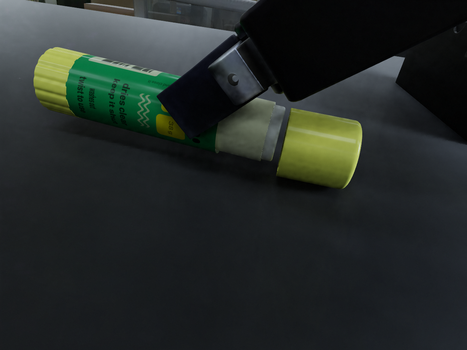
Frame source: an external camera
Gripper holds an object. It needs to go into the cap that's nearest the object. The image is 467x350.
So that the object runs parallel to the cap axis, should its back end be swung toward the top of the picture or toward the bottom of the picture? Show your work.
Leading end at (278, 134)
50 mm back along its center line: (173, 108)
If it were straight, that would be at (172, 113)
The difference has a component of 5.1 px toward the top of the picture
At about 2.18 px/mm, that's 5.1 / 2.18 = 2.3 mm
Its back end leans asin(2.3 / 50) = 3° that way, so its leading end points toward the bottom of the picture
So: down
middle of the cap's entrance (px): (283, 142)
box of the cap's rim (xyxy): [276, 111, 290, 172]
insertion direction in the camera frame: [0.97, 0.21, -0.11]
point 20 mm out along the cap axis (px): (239, 133)
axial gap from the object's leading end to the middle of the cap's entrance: 2.8 mm
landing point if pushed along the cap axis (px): (284, 136)
